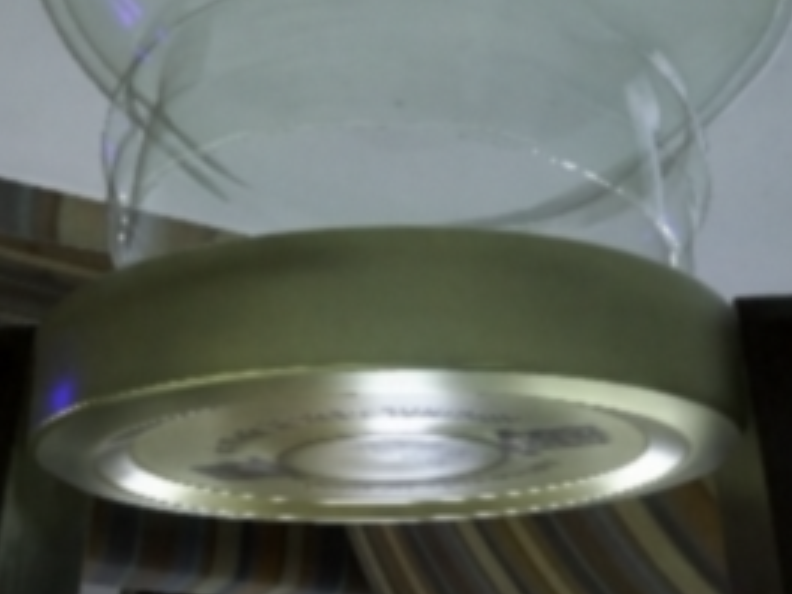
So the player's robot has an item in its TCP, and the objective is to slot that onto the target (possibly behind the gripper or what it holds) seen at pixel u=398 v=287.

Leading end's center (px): (390, 356)
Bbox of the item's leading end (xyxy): [39, 222, 734, 435]
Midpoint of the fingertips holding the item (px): (390, 296)
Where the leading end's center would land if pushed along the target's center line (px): (394, 299)

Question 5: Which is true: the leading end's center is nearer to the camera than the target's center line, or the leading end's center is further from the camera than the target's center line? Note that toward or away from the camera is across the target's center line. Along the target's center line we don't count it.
Further

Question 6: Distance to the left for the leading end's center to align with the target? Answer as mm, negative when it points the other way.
-0.3

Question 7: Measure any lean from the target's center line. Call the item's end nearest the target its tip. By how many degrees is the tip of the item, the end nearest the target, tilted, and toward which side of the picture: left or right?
5° to the left

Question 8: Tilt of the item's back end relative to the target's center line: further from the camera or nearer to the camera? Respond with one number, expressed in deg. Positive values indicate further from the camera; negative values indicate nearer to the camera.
7
